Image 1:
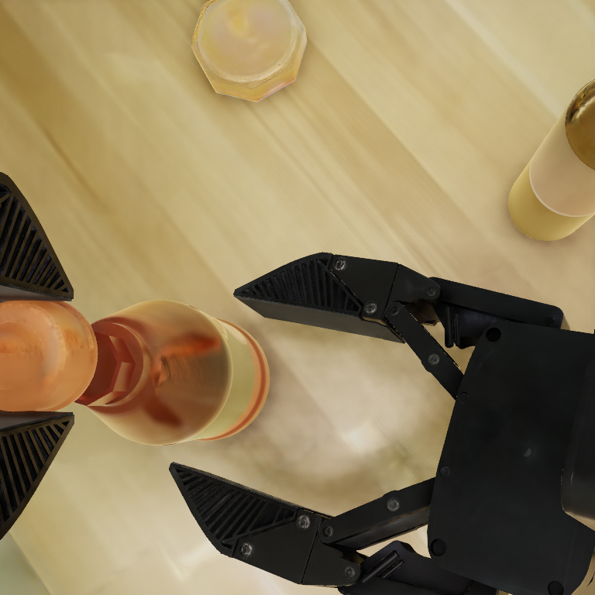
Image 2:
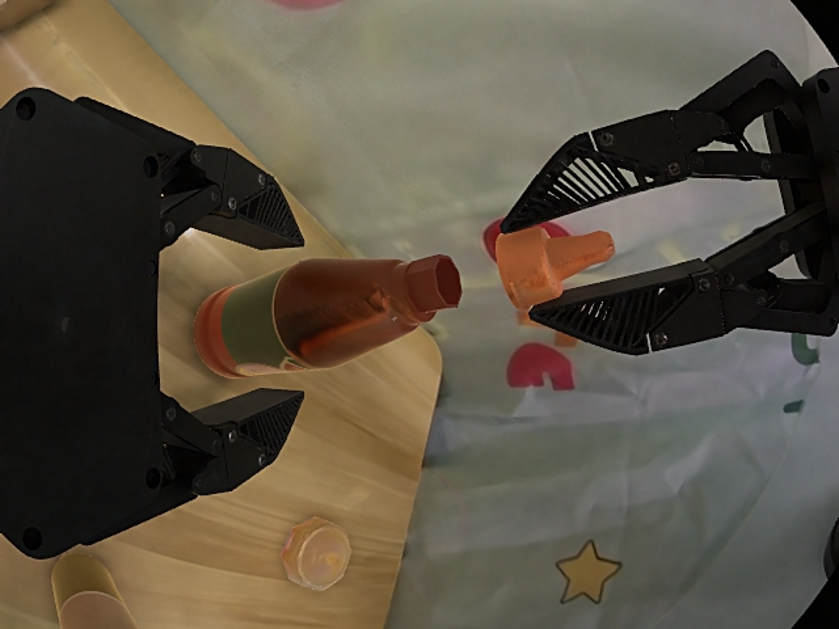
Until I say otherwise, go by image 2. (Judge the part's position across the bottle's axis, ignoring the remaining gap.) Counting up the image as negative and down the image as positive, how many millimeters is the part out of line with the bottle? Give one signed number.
+1.9 mm
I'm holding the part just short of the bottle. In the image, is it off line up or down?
down
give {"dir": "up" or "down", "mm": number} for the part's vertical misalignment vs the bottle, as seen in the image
{"dir": "down", "mm": 1.9}
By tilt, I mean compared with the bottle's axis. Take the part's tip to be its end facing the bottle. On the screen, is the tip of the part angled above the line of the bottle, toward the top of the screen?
No
